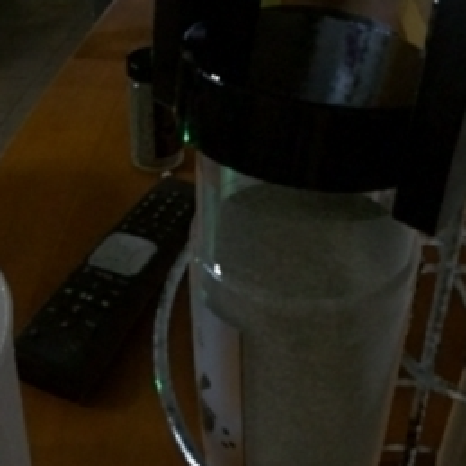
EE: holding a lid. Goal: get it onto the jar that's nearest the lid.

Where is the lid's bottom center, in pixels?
(308, 123)
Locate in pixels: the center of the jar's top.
(306, 225)
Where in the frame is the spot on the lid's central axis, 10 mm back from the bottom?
(319, 67)
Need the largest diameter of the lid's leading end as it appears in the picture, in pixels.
270 px
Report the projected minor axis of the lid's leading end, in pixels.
114 px
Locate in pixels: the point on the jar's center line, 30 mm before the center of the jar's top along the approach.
(321, 70)
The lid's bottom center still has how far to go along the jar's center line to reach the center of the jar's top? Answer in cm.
1.94 cm
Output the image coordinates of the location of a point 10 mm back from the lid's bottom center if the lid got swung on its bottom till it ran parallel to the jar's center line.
(314, 68)
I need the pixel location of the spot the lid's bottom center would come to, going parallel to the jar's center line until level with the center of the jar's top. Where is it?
(300, 219)
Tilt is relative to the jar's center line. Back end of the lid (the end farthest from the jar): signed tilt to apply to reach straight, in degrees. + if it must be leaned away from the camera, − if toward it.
-3°
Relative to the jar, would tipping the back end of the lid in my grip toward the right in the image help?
No
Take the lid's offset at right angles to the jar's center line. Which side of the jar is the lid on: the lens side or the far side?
the far side
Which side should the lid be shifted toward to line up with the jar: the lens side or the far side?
the lens side
